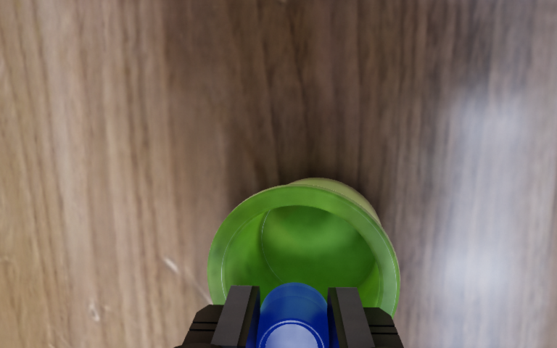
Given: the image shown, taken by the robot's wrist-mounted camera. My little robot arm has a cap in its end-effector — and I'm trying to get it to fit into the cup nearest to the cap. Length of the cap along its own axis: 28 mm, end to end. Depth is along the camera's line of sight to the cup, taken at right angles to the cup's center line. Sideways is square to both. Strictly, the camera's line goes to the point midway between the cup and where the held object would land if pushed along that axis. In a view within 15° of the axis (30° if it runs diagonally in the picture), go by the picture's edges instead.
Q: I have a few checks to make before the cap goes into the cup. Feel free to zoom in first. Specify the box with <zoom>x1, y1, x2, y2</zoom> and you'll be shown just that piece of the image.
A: <zoom>160, 28, 480, 348</zoom>
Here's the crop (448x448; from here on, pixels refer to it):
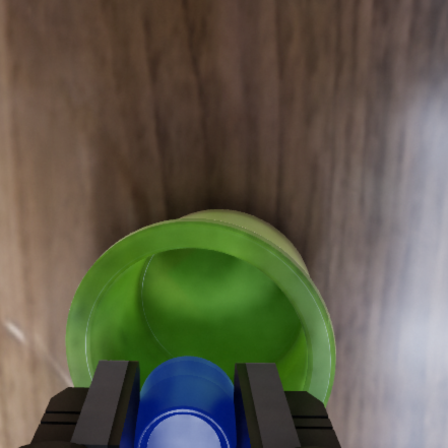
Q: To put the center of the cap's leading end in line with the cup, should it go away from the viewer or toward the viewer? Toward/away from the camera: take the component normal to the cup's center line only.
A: Toward
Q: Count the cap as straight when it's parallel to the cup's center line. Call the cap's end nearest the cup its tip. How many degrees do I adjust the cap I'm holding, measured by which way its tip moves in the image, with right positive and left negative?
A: 4.7°
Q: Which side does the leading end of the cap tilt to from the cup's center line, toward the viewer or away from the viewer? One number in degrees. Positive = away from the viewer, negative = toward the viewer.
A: 11.9
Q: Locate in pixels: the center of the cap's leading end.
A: [188, 403]
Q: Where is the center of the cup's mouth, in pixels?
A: [195, 355]
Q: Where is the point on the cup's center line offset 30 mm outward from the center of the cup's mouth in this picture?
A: [162, 429]
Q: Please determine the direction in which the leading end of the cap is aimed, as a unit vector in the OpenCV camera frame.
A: [0.05, -0.07, 1.00]
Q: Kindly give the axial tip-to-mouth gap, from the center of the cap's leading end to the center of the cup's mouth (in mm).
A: 2.6 mm
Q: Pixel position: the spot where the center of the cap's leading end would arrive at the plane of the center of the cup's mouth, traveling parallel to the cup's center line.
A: [190, 397]
